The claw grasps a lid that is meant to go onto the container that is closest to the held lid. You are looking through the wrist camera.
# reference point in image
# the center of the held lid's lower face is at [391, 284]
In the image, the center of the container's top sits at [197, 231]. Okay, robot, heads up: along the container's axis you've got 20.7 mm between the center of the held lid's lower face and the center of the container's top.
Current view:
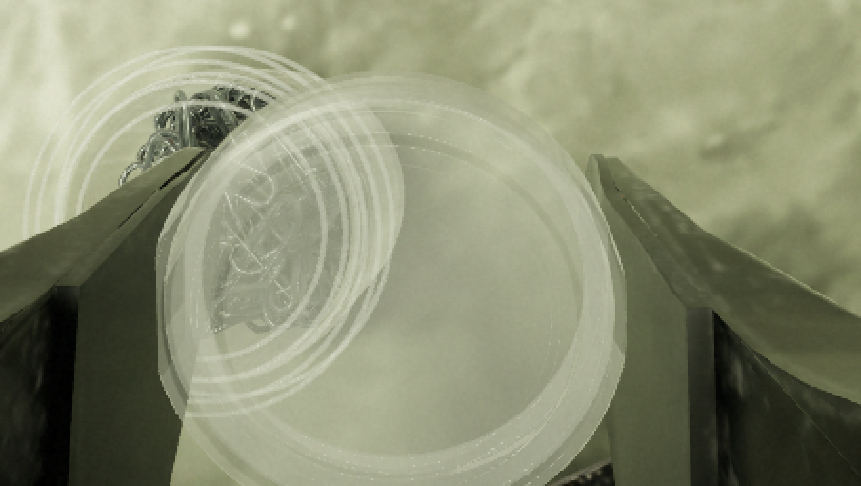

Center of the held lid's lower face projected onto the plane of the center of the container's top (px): [410, 257]

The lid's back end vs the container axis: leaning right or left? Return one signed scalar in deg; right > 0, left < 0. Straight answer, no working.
+4

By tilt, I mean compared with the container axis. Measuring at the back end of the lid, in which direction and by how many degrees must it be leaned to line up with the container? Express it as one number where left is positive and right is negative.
+4°
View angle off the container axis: 21°

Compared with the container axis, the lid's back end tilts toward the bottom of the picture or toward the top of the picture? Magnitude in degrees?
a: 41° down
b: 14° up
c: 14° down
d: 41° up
c

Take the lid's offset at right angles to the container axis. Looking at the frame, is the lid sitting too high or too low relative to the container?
Too low
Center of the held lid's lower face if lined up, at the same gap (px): [145, 253]
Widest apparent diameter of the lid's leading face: 441 px
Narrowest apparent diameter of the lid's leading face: 406 px
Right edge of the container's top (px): [349, 234]
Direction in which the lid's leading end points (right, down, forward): [0.04, -0.22, 0.97]
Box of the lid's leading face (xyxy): [173, 69, 613, 478]

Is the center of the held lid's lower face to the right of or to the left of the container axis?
Right
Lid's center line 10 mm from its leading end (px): [386, 320]
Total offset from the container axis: 34.3 mm
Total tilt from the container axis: 14°
